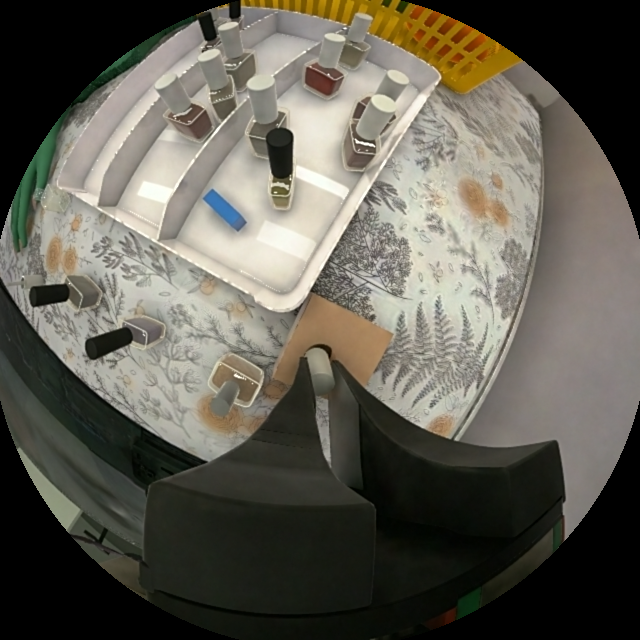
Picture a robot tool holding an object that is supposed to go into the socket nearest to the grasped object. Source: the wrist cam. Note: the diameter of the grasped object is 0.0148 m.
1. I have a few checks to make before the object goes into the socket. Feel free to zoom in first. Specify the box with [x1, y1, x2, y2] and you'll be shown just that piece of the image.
[250, 310, 350, 410]
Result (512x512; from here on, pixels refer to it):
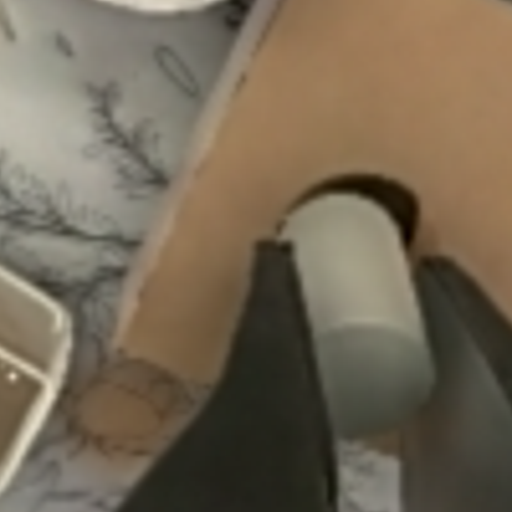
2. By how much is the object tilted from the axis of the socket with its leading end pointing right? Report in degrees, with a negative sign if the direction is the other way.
4
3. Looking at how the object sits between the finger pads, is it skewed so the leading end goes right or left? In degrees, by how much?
0°
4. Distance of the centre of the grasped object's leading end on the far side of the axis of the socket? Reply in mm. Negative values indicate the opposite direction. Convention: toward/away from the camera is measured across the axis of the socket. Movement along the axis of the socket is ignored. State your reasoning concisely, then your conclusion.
Leading end at (337, 249), socket at (357, 253)
Gap along the axis ≈ 1.3 mm
Pushed straight in, it lands at (336, 245)
Its miss has a component of 13.1 px to the near side
Scale that way ≈ 7.69 px/mm
Offset = 13.1 / 7.69 = 1.7 mm
=> -1.7
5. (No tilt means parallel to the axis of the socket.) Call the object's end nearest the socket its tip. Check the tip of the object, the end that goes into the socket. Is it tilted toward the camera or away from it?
Toward the camera
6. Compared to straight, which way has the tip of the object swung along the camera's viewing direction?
Toward the camera
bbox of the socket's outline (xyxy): [273, 173, 438, 329]
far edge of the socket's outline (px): (380, 325)
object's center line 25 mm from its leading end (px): (357, 364)
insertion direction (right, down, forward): [-0.12, -0.17, 0.98]
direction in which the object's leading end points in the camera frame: [-0.09, -0.31, 0.94]
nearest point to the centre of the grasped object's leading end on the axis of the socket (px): (358, 256)
